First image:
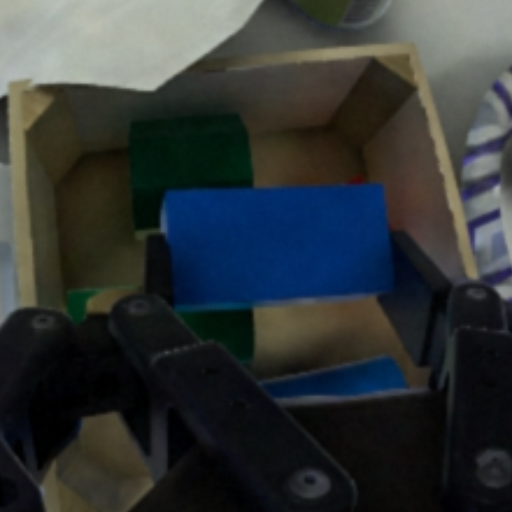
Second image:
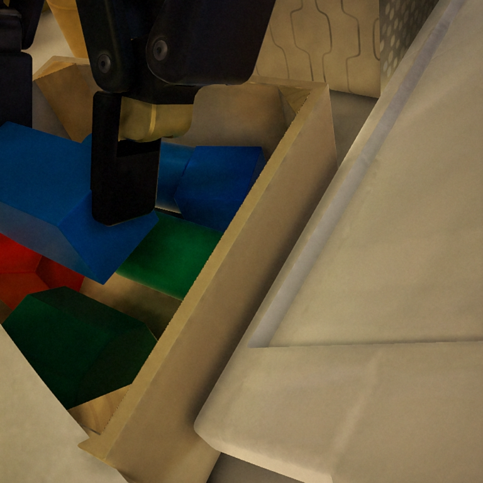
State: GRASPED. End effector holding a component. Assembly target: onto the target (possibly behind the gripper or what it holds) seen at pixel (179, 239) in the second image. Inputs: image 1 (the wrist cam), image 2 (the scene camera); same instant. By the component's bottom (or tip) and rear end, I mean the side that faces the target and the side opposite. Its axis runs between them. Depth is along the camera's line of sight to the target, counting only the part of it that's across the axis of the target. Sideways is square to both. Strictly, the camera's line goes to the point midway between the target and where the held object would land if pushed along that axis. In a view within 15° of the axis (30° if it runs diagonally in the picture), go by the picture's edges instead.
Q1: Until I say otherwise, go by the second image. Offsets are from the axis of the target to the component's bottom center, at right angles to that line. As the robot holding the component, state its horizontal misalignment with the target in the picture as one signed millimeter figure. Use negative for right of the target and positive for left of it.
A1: +28.3 mm

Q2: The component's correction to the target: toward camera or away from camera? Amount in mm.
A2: Toward camera, 19.6 mm.

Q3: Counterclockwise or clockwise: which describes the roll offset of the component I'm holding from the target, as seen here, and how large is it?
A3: Clockwise, 3.0°.

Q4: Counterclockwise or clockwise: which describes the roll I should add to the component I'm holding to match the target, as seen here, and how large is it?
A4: Counterclockwise, 3.0°.
